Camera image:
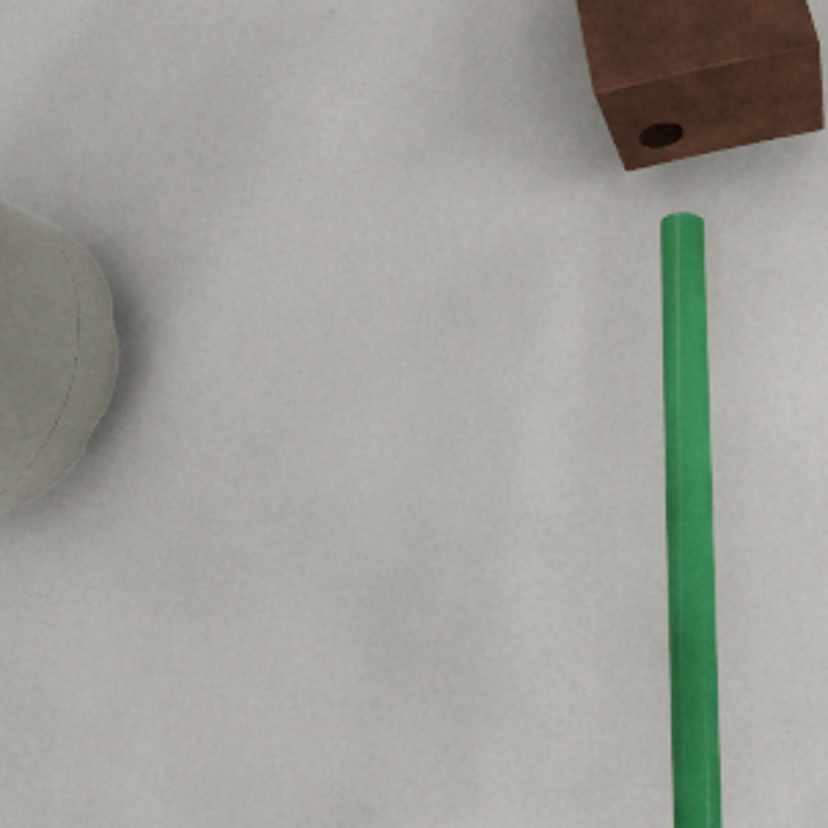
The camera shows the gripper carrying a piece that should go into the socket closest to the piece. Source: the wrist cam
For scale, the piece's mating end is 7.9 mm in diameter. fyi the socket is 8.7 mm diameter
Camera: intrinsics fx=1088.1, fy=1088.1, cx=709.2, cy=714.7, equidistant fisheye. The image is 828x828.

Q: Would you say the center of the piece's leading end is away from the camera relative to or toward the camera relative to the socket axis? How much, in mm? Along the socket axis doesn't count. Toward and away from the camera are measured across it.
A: 6.5 mm toward

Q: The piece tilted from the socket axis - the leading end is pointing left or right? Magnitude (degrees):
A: 9° right

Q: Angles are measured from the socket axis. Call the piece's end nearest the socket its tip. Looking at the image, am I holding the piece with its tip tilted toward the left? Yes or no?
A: No

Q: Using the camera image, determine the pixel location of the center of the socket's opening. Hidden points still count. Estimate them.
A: (661, 135)

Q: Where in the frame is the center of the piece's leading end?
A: (682, 222)

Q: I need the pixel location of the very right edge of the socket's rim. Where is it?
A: (683, 130)

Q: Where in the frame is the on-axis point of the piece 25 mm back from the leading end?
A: (685, 350)

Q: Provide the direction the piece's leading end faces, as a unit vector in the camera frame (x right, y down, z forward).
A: [-0.03, -1.00, 0.05]

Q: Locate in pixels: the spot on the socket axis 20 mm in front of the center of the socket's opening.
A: (679, 221)

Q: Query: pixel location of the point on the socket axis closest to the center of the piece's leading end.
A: (683, 240)
